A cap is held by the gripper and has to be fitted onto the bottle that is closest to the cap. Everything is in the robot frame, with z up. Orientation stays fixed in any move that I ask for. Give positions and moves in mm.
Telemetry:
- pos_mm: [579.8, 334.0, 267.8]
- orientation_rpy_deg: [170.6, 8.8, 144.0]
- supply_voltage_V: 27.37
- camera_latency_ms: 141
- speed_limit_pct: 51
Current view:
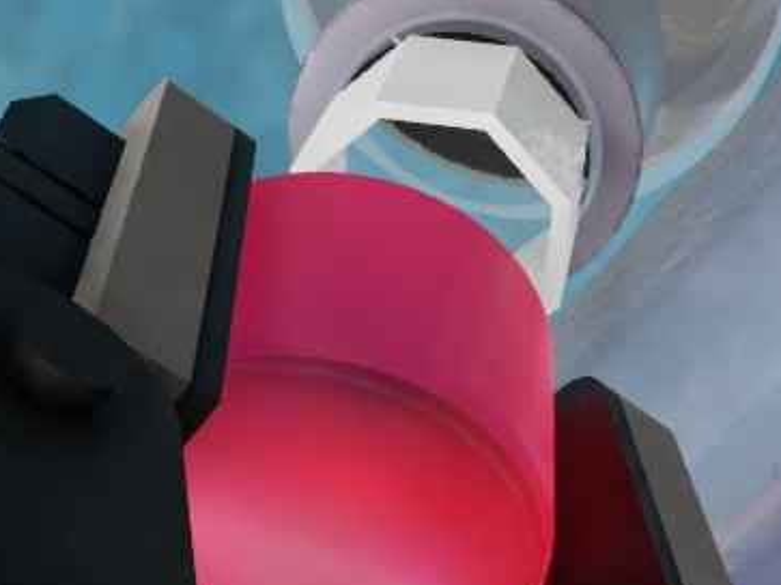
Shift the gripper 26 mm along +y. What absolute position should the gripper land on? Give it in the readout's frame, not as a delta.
[579.8, 360.0, 267.8]
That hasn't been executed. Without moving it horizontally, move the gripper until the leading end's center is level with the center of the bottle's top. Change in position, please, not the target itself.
[0.0, 0.0, -23.3]
